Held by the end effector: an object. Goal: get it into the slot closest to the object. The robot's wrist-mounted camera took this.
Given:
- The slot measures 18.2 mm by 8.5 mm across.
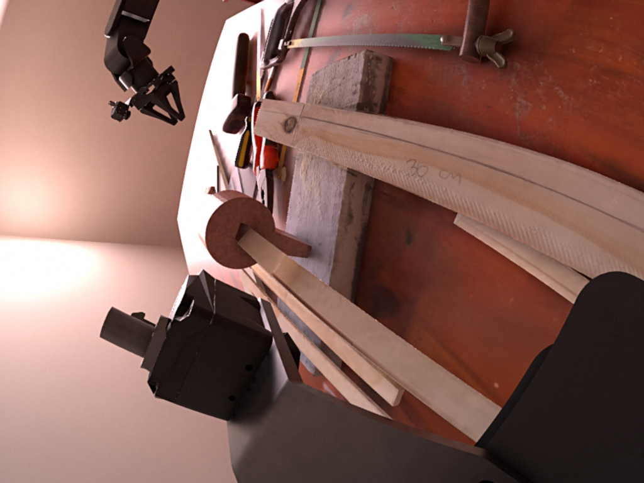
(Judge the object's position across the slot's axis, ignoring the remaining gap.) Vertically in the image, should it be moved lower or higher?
Higher
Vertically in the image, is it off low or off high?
Low
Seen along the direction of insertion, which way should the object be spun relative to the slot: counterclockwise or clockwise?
It should be spun counterclockwise.
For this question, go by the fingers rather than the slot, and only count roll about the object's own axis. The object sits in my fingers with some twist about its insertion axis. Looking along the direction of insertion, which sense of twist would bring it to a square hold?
Counterclockwise
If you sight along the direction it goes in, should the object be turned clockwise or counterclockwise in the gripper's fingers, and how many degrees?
Counterclockwise, 19 degrees
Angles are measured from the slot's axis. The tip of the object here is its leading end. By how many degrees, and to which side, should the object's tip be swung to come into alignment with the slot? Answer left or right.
6 degrees, right
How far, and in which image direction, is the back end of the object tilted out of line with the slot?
6° to the right
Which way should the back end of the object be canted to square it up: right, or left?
It should be canted left.
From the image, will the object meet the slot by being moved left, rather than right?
Yes
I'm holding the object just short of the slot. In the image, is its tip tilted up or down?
Up
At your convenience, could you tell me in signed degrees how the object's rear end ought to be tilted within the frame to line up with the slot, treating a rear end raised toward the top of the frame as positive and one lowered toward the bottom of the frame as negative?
+6°
